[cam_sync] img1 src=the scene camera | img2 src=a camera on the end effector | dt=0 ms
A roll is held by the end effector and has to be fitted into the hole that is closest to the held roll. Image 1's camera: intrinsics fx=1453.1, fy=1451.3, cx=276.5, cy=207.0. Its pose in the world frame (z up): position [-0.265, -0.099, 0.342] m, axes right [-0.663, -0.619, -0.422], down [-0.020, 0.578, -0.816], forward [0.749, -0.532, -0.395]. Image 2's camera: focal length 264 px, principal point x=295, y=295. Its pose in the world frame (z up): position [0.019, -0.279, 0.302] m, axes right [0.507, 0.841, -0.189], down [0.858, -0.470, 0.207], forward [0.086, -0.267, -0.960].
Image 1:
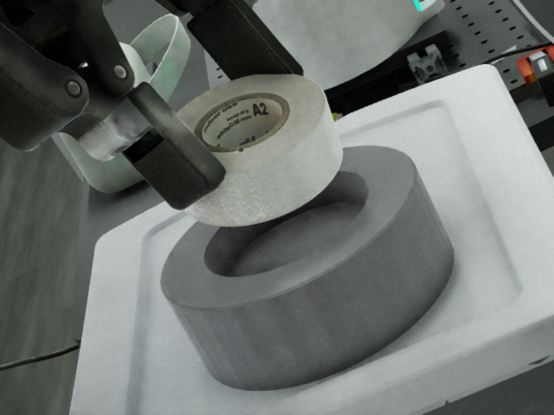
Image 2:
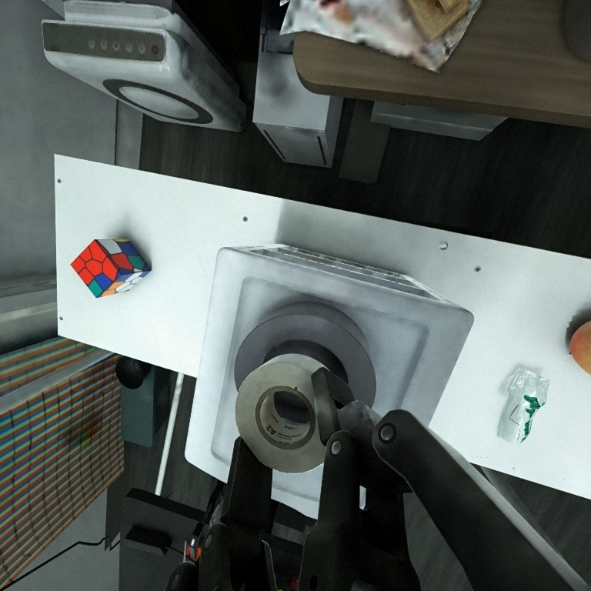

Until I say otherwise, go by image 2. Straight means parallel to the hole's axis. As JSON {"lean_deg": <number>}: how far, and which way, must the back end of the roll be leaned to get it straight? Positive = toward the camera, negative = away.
{"lean_deg": -10}

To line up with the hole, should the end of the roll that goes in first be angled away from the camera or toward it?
toward

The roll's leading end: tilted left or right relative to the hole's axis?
right

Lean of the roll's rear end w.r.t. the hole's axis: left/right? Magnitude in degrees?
left, 8°
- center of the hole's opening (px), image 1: x=285, y=222
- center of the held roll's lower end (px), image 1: x=260, y=172
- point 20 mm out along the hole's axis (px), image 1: x=258, y=170
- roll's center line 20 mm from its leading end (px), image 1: x=241, y=121
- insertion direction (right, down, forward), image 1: [0.42, 0.82, 0.39]
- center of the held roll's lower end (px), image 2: x=295, y=401
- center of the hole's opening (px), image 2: x=301, y=382
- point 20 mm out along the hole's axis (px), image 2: x=295, y=401
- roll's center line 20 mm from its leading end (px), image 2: x=284, y=417
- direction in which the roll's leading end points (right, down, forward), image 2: [0.27, 0.00, 0.96]
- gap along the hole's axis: 18.9 mm
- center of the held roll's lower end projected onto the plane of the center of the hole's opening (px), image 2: x=301, y=384
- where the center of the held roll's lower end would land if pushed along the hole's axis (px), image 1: x=285, y=220

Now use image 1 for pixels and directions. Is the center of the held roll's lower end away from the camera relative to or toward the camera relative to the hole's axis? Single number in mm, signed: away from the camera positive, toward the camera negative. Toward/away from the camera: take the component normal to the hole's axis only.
0.9
